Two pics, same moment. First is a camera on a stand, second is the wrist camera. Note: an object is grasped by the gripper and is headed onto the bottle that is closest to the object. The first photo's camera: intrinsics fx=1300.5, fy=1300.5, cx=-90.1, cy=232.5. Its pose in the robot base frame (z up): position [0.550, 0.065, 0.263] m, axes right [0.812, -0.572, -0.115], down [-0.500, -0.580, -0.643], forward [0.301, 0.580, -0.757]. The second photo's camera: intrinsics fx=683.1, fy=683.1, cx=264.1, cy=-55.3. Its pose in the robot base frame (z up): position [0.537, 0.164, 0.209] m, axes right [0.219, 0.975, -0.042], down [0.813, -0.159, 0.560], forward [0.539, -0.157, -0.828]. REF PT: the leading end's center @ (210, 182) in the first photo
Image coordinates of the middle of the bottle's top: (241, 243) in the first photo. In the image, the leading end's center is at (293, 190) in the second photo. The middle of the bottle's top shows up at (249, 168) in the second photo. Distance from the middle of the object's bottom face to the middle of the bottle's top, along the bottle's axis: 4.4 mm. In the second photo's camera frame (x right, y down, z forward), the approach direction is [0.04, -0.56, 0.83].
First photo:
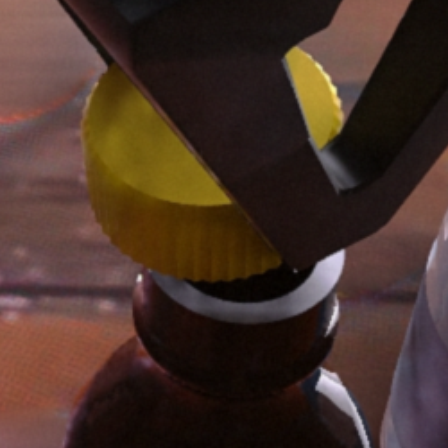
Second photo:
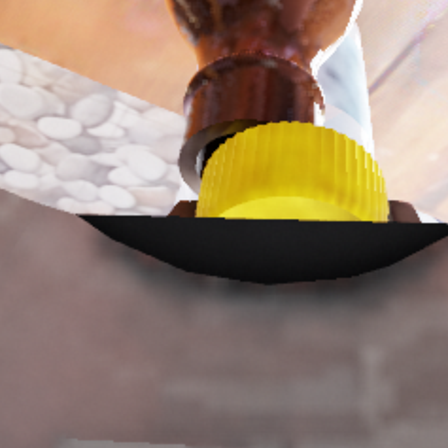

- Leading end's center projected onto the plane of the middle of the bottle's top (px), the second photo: (293, 169)
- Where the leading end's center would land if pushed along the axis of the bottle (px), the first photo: (208, 204)
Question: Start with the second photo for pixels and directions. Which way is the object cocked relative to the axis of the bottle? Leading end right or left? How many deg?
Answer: 1° right
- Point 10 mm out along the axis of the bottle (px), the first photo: (247, 191)
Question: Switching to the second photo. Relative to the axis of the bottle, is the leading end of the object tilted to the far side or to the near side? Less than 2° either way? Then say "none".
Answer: Far side
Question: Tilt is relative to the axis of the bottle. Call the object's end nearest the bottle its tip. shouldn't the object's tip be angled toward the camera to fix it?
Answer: yes
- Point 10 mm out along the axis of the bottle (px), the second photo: (246, 219)
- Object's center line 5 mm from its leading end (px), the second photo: (292, 215)
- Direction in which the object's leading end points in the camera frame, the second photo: [0.06, -0.47, 0.88]
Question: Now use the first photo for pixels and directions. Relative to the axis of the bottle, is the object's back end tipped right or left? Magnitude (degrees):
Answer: 4° left
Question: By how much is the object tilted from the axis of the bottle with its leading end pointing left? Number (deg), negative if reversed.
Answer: -4
